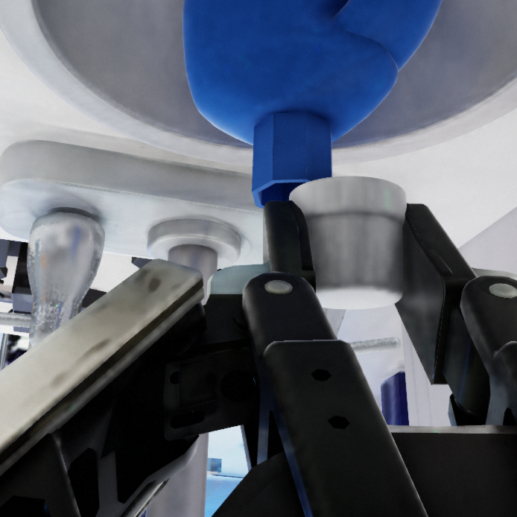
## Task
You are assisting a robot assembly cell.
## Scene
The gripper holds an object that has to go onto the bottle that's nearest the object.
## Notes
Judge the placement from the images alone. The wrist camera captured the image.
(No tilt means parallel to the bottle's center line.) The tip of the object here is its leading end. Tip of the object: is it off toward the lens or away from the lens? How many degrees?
Toward the lens, 7°

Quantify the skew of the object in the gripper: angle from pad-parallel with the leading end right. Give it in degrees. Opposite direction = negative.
1

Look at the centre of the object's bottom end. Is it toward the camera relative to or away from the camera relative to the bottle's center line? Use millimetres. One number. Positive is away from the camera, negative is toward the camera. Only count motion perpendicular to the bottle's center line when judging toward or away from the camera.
-13
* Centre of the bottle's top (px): (293, 198)
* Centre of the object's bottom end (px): (346, 195)
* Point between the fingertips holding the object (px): (342, 239)
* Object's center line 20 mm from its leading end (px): (350, 286)
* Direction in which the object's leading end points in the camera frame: [0.03, -0.92, 0.39]
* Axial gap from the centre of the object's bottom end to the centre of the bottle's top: 6 mm
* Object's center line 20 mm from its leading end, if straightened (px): (350, 282)
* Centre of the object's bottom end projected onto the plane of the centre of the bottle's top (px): (345, 172)
